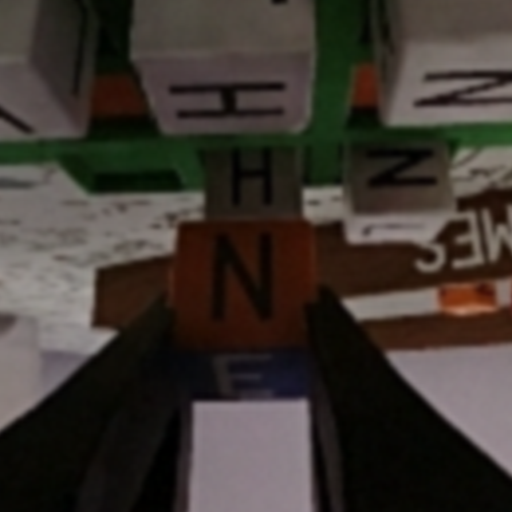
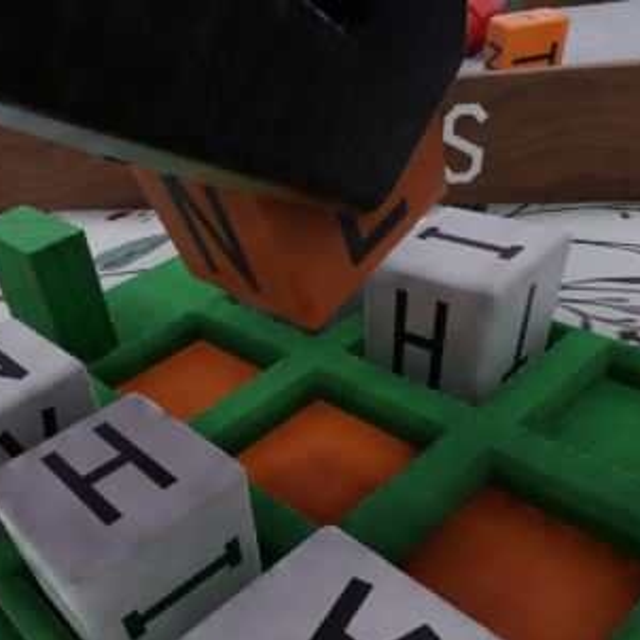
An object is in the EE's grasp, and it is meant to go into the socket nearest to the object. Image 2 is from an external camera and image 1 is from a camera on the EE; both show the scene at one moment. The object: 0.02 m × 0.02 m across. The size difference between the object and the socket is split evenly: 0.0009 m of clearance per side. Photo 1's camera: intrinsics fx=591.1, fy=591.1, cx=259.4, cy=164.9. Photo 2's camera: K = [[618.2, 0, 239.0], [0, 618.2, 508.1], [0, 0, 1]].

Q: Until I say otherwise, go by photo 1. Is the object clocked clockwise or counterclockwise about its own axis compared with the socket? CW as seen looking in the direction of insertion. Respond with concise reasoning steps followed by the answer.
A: Across its leading end, its midline runs from [184, 254] to [310, 252]
Matched to the socket, that would run from [184, 255] to [310, 251]
So it's rolled about 2° clockwise
Final answer: Clockwise
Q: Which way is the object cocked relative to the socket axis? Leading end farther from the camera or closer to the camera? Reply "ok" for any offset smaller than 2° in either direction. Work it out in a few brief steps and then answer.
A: If it were straight, the object would be seen about 76° from end-on
It's seen about 57° from end-on
Its tail end leans 76 - 57 = 19° closer to the camera, so its leading end points farther from the camera
Final answer: Farther
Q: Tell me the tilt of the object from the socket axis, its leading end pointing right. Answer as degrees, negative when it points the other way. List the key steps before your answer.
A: Leading end at [247, 253]
20 mm back along its center line: [245, 376]
If it were straight, that would be at [247, 387]
The difference has a component of 2.0 px left
At about 7.06 px/mm, that's 2.0 / 7.06 = 0.3 mm
Its tail end leans asin(0.3 / 20) = 1° that way, so its leading end points right
Final answer: 1
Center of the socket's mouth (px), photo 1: [246, 106]
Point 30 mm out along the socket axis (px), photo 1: [247, 276]
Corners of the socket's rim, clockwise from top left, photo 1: [167, 74], [315, 68], [311, 133], [191, 137]
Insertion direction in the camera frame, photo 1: [-0.01, -0.92, 0.38]
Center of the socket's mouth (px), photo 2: [320, 437]
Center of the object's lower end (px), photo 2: [312, 240]
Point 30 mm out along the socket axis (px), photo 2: [309, 203]
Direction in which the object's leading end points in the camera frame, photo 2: [0.38, 0.47, 0.80]
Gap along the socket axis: 26.3 mm
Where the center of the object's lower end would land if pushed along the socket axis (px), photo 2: [322, 436]
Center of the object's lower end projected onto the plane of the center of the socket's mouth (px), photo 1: [246, 107]
